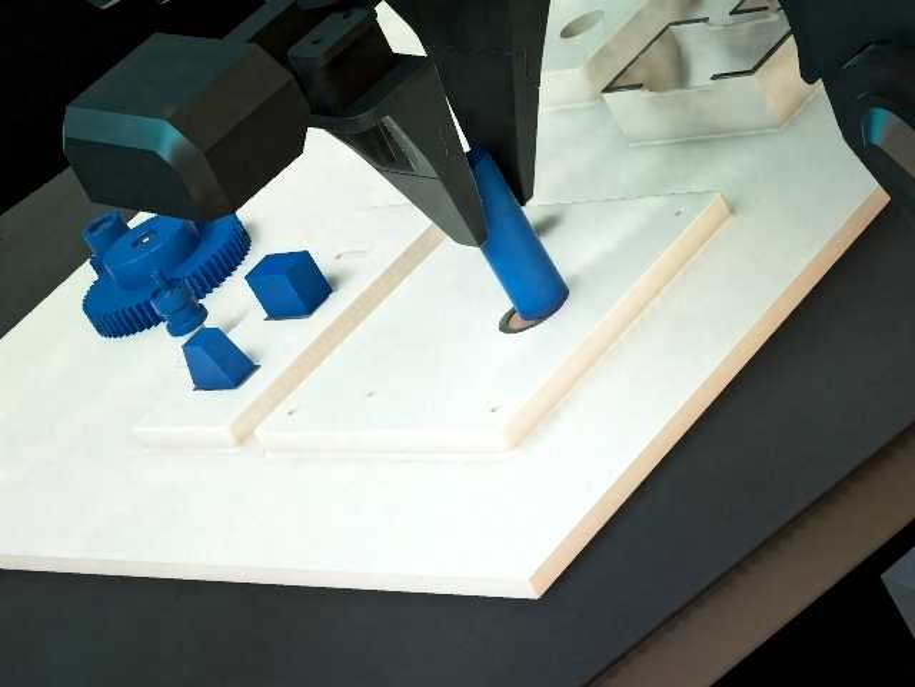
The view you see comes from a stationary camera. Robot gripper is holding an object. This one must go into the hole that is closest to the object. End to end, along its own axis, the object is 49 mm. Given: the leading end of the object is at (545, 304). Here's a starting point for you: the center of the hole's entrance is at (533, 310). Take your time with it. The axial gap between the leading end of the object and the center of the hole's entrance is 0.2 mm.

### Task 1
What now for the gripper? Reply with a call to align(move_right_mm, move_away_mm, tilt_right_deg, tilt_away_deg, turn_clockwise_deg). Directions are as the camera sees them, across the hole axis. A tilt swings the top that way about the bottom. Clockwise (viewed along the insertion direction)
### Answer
align(-3.9, 1.7, 0, 0, 0)
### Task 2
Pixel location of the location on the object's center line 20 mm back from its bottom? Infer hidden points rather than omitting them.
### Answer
(512, 248)
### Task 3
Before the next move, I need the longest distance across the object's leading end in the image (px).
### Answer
56
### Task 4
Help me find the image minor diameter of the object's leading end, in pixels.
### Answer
22
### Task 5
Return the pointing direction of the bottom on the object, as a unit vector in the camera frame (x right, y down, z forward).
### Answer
[0.48, 0.79, 0.38]
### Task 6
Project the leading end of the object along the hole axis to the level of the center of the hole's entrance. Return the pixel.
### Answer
(545, 305)
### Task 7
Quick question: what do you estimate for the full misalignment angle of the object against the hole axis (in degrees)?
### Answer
0
